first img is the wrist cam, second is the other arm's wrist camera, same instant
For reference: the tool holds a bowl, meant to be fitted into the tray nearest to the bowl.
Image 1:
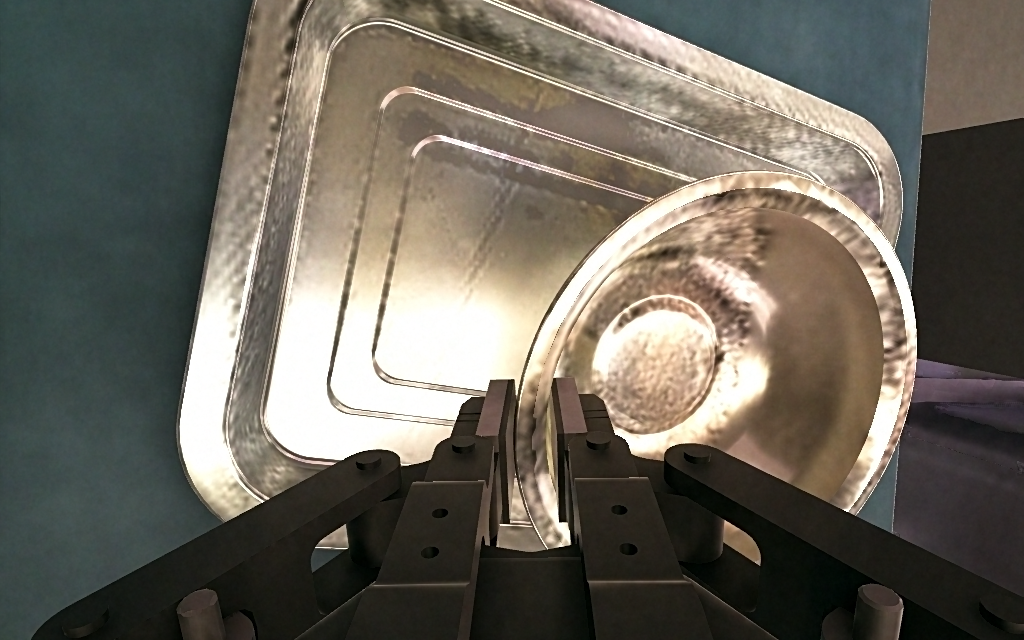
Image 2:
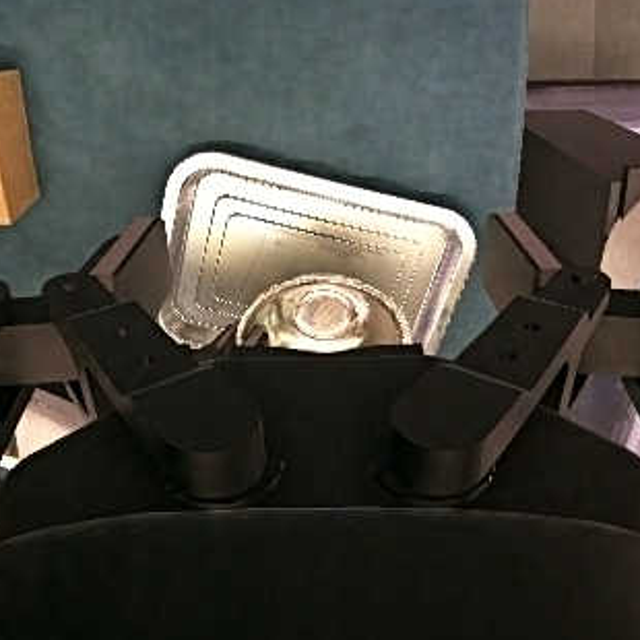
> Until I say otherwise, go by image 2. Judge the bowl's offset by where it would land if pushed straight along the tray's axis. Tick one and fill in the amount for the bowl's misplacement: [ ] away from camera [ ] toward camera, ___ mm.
Away from camera, 22.8 mm
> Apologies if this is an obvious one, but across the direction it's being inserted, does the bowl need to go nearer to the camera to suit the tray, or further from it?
nearer
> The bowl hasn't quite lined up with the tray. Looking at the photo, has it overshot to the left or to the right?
It has overshot to the right.
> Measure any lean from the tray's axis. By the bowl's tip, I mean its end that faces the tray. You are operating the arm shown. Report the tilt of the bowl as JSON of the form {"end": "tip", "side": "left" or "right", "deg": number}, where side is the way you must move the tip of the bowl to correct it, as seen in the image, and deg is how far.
{"end": "tip", "side": "left", "deg": 3}
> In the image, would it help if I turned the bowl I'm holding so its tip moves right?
No
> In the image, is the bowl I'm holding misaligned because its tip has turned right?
Yes
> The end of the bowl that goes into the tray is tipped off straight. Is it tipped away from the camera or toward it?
toward
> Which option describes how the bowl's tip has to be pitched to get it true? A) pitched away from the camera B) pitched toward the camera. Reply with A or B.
A
